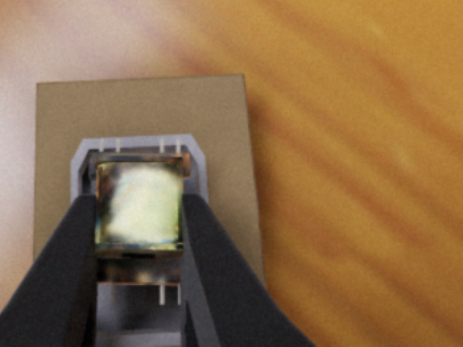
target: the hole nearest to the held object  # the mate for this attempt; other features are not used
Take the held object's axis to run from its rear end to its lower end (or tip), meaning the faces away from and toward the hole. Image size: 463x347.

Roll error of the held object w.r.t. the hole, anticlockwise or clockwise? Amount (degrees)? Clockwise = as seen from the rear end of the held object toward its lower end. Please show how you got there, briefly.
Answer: Across its lower end, its midline runs from (87, 217) to (190, 219)
Matched to the hole, that would run from (87, 221) to (190, 216)
So it's rolled about 3° clockwise
Answer: Clockwise, 3 degrees
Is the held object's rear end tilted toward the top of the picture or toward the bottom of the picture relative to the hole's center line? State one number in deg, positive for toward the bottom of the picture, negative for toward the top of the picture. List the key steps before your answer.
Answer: Lower end at (139, 218)
10 mm back along its center line: (139, 206)
If it were straight, that would be at (138, 214)
The difference has a component of 8.2 px toward the top of the picture
At about 6.97 px/mm, that's 8.2 / 6.97 = 1.2 mm
Its rear end leans asin(1.2 / 10) = 7° that way, so its lower end points toward the bottom of the picture
Answer: -7
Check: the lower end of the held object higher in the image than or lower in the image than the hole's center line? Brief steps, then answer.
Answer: Lower end at (139, 218), hole at (140, 235)
Gap along the axis ≈ 9.2 mm
Pushed straight in, it lands at (139, 221)
Its miss has a component of 14.2 px toward the top of the picture
Scale that way ≈ 6.04 px/mm
Offset = 14.2 / 6.04 = 2.4 mm
Answer: Higher
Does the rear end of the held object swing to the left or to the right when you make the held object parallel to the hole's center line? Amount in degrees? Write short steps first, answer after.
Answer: Lower end at (139, 218)
10 mm back along its center line: (139, 206)
If it were straight, that would be at (138, 214)
The difference has a component of 0.4 px to the right
At about 6.56 px/mm, that's 0.4 / 6.56 = 0.1 mm
Its rear end leans asin(0.1 / 10) = 1° that way, so its lower end points to the left
Answer: Left, 1 degree
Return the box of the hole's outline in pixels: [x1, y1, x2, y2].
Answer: [78, 144, 210, 337]
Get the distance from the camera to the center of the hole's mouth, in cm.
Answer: 12.7 cm
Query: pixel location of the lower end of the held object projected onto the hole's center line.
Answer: (140, 233)
